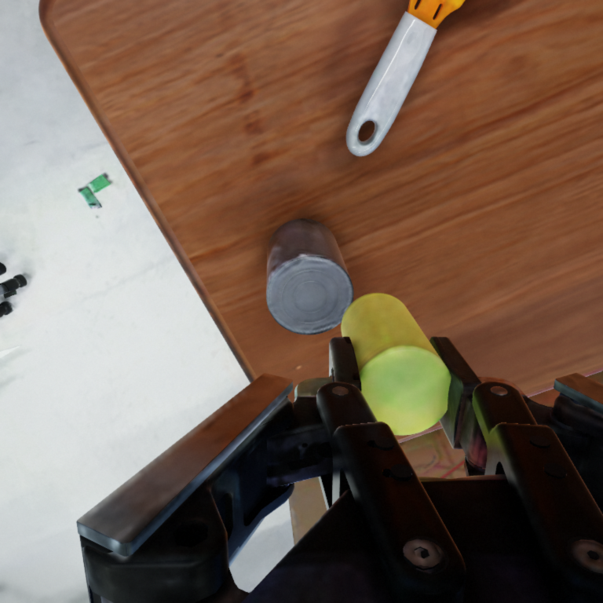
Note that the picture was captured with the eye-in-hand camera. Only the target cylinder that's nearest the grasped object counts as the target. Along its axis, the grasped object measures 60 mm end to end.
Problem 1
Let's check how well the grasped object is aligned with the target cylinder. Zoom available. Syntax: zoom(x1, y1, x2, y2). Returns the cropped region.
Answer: zoom(150, 130, 500, 480)
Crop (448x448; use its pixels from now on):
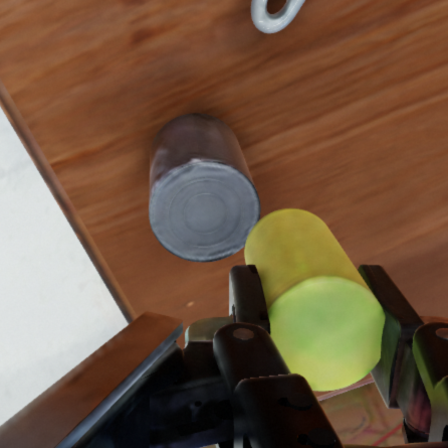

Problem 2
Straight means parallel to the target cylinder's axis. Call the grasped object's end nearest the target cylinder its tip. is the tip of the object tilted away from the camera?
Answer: yes

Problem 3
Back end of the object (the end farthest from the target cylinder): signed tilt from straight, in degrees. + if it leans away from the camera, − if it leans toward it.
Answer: -10°

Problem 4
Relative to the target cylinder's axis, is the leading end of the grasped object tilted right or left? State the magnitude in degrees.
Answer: right, 1°

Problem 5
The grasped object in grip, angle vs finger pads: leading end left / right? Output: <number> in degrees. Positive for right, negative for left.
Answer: 0

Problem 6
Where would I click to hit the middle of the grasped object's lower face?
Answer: (289, 250)

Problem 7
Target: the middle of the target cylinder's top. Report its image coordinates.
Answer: (205, 214)

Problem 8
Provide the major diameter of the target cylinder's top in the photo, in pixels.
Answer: 113 px

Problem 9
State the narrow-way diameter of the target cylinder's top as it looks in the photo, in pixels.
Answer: 101 px

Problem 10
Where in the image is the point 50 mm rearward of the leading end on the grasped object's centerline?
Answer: (317, 318)

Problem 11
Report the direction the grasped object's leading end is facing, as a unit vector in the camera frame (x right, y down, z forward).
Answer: [0.01, -0.29, 0.96]

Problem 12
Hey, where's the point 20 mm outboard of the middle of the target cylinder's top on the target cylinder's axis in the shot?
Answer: (209, 239)

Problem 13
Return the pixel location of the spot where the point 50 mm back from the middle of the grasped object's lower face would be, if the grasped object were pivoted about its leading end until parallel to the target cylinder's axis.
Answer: (327, 346)

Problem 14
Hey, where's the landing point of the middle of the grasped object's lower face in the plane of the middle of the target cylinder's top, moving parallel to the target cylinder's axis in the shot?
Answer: (270, 204)
